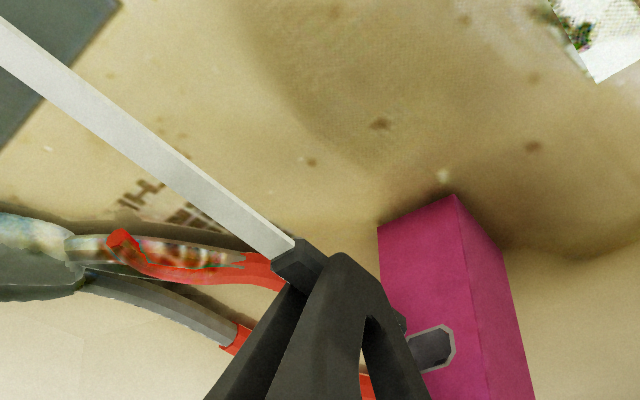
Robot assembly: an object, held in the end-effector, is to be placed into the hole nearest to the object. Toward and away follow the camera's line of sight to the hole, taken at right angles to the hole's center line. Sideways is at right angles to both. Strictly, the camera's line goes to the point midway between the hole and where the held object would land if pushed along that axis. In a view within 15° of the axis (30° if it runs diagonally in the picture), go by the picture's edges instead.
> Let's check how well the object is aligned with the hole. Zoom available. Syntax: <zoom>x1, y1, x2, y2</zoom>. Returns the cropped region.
<zoom>370, 280, 490, 400</zoom>
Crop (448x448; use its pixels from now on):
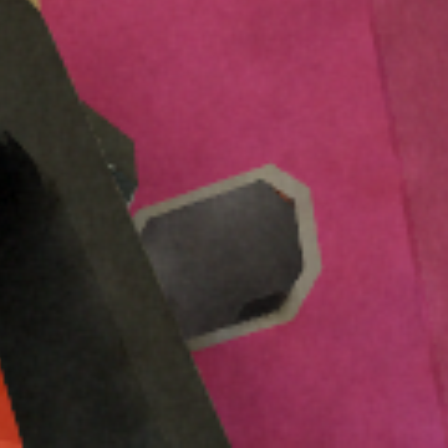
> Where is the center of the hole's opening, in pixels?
(212, 262)
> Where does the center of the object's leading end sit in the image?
(88, 200)
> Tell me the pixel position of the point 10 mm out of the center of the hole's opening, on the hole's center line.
(134, 195)
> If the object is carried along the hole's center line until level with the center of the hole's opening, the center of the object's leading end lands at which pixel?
(193, 290)
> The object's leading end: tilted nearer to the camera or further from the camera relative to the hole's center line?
Nearer
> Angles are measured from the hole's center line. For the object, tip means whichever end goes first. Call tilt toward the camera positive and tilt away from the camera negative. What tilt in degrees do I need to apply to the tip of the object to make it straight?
-4°
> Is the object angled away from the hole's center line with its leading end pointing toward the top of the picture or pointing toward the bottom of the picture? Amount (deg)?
3 deg up
